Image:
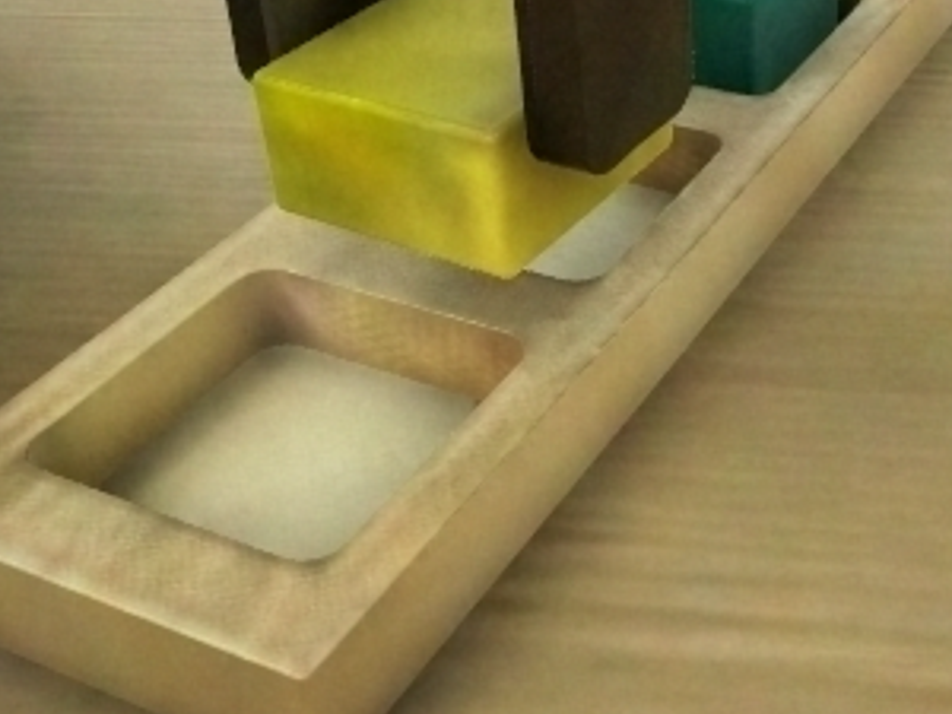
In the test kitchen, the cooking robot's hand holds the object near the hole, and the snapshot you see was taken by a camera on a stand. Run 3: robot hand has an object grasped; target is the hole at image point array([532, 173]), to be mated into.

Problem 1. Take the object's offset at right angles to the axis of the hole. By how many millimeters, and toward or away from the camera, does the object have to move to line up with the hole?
27.2 mm away from the camera.

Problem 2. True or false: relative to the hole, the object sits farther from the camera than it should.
False

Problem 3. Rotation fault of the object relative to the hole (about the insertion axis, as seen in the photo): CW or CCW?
CW

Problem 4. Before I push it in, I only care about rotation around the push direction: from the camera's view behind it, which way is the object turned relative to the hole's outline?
Clockwise

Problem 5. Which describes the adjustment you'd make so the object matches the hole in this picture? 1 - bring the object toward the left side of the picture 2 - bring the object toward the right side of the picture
2

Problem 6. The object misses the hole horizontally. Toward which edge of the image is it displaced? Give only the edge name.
left
